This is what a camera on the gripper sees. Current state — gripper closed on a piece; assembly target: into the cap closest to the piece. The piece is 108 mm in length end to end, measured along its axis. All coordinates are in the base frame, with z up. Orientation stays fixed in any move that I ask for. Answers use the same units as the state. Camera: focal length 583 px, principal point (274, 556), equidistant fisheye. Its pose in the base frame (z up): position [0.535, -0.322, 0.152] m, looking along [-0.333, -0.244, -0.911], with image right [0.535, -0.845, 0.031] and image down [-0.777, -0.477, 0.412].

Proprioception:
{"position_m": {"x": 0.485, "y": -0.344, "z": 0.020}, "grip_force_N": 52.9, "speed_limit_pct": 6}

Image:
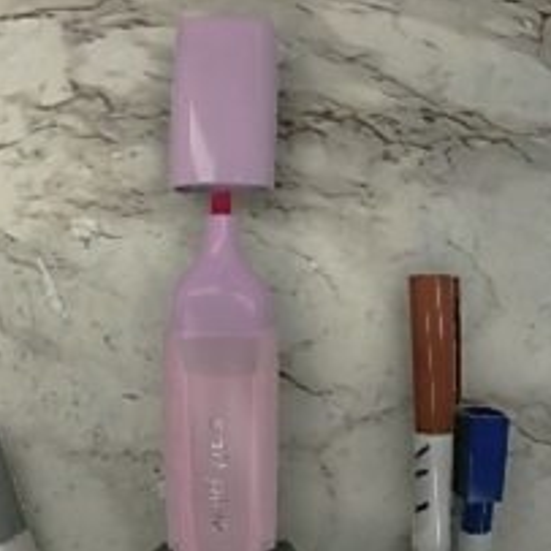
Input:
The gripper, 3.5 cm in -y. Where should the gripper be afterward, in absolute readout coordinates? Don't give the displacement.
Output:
{"x": 0.485, "y": -0.379, "z": 0.020}
